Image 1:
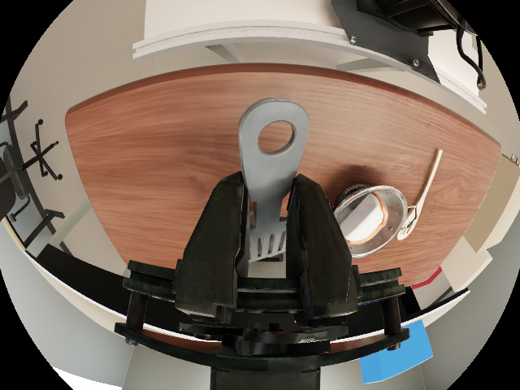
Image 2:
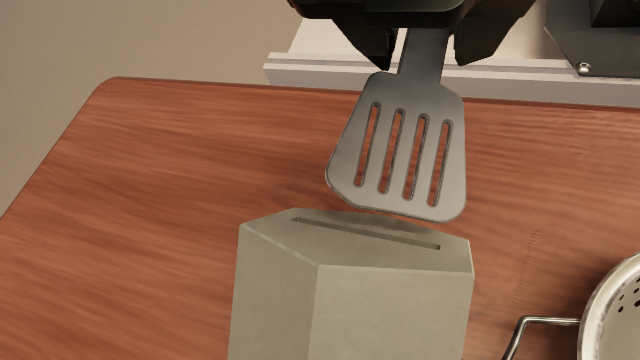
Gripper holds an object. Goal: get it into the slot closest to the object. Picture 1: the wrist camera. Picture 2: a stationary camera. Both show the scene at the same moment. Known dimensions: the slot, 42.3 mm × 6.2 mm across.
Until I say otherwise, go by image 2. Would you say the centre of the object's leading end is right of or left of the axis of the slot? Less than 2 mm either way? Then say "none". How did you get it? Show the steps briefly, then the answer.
Leading end at (388, 216), slot at (361, 231)
Gap along the axis ≈ 5.9 mm
Pushed straight in, it lands at (386, 237)
Its miss has a component of 25.3 px right
Scale that way ≈ 3.69 px/mm
Offset = 25.3 / 3.69 = 6.9 mm
Answer: Right

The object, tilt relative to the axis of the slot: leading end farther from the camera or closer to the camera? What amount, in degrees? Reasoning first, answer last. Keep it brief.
If it were straight, the object would be seen about 80° from end-on
It's seen about 98° from end-on
Its rear end leans 98 - 80 = 18° farther from the camera, so its leading end points closer to the camera
Answer: Closer, 18 deg

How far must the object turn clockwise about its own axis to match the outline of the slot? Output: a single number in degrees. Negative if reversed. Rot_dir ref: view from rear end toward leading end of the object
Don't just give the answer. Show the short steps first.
Across its leading end, its midline runs from (340, 203) to (437, 228)
Matched to the slot, that would run from (342, 206) to (440, 226)
So it's rolled about 20° counterclockwise
Answer: +20

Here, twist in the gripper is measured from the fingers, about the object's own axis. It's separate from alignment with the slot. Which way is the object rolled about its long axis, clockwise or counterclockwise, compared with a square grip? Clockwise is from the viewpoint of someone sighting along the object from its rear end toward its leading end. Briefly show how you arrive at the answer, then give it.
Across its leading end, its midline runs from (340, 203) to (437, 228)
Square in the fingers, that would run from (342, 206) to (440, 226)
So it's rolled about 20° counterclockwise
Answer: Counterclockwise

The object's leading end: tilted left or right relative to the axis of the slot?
Left
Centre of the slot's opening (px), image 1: (253, 256)
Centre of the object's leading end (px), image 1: (263, 257)
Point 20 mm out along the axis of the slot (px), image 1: (251, 253)
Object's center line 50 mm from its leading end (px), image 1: (268, 210)
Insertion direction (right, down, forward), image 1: [0.01, 0.42, 0.91]
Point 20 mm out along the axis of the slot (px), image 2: (370, 160)
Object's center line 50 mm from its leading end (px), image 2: (424, 52)
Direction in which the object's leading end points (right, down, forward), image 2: [-0.25, 0.95, -0.20]
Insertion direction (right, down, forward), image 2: [-0.11, 0.99, 0.10]
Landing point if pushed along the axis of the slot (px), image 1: (263, 258)
